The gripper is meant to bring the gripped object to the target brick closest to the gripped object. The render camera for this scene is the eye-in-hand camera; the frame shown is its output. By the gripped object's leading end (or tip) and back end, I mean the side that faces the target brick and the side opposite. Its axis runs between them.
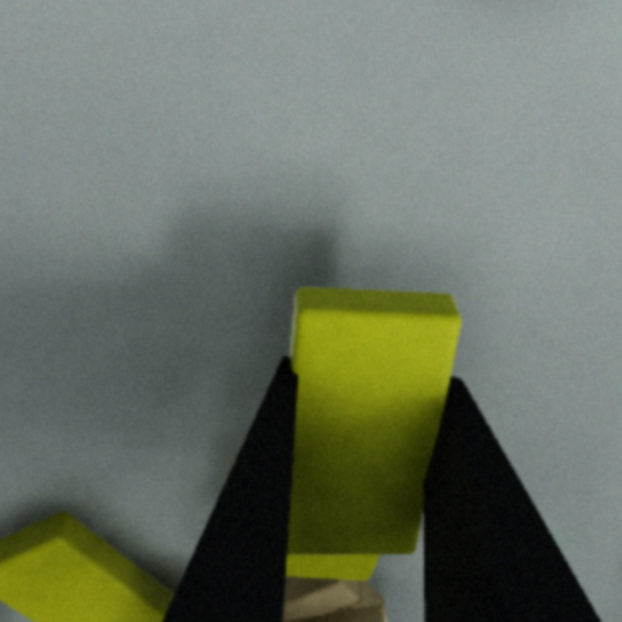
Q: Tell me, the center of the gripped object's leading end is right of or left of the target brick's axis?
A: right
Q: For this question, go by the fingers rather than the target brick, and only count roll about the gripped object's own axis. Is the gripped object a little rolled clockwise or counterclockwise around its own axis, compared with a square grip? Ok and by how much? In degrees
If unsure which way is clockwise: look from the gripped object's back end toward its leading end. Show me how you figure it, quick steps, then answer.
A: Across its leading end, its midline runs from (282, 412) to (429, 415)
Square in the fingers, that would run from (283, 405) to (427, 422)
So it's rolled about 6° counterclockwise
=> counterclockwise, 6 degrees
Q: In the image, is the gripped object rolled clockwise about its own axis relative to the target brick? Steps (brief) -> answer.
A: Across its leading end, its midline runs from (282, 412) to (429, 415)
Matched to the target brick, that would run from (283, 405) to (427, 422)
So it's rolled about 7° counterclockwise
=> no
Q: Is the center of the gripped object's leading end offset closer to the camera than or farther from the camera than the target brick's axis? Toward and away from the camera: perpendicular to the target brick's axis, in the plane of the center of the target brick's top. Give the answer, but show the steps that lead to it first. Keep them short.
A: Leading end at (357, 414), target brick at (340, 508)
Gap along the axis ≈ 5.7 mm
Pushed straight on, it lands at (353, 385)
Its miss has a component of 120.4 px closer to the camera
Scale that way ≈ 4.15 px/mm
Offset = 120.4 / 4.15 = 29.0 mm
=> closer
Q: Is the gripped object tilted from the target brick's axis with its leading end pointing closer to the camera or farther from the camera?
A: farther
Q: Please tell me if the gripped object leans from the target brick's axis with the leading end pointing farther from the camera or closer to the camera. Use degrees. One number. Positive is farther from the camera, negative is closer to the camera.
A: 10
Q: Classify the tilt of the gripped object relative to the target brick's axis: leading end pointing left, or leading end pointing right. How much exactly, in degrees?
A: left, 2 degrees
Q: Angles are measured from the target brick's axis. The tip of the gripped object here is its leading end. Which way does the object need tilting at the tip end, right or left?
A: Right
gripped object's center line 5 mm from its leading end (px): (360, 436)
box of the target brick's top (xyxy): [253, 416, 439, 584]
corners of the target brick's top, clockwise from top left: (304, 416), (439, 429), (370, 584), (253, 577)
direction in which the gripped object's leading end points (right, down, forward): [-0.13, -0.49, 0.86]
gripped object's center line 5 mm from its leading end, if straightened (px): (360, 440)
